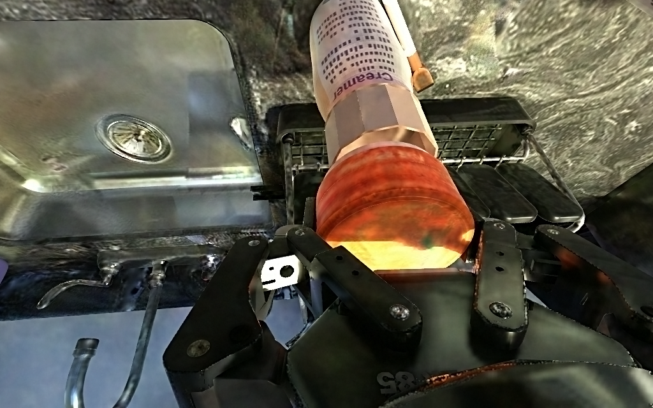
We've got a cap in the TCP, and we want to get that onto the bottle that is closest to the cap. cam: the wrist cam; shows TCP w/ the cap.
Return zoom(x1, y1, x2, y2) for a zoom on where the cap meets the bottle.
zoom(200, 50, 470, 320)
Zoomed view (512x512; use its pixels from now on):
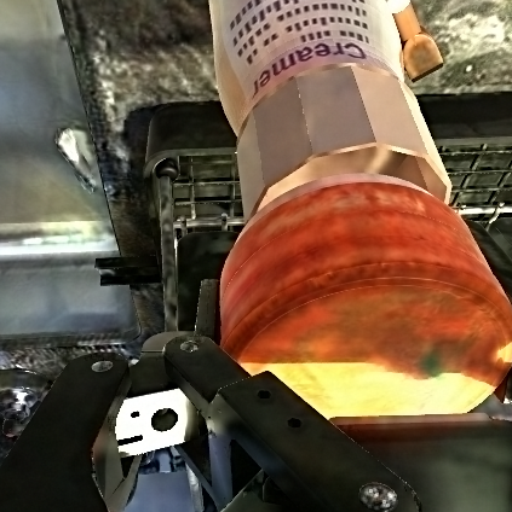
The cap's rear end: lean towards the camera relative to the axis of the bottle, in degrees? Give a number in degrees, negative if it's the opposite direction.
+11
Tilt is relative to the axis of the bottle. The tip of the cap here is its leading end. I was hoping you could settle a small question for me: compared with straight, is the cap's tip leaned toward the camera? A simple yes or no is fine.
No
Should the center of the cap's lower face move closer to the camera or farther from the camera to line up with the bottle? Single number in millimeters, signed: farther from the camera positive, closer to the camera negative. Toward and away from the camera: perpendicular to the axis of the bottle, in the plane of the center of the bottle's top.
+4.4
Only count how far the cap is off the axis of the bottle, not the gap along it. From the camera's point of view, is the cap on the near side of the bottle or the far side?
The near side.
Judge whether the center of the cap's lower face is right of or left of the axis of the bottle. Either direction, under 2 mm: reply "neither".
left
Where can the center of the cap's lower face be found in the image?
[341, 269]
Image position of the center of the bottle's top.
[346, 222]
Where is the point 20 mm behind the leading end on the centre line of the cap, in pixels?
[352, 321]
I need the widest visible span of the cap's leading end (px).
234
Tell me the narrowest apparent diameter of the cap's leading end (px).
164
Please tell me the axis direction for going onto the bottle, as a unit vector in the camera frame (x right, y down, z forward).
[-0.08, -0.83, 0.55]
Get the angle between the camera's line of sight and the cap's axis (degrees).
45
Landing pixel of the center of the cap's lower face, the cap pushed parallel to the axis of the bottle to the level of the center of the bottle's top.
[329, 218]
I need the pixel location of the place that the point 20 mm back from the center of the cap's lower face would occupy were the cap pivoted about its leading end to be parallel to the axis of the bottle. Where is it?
[354, 328]
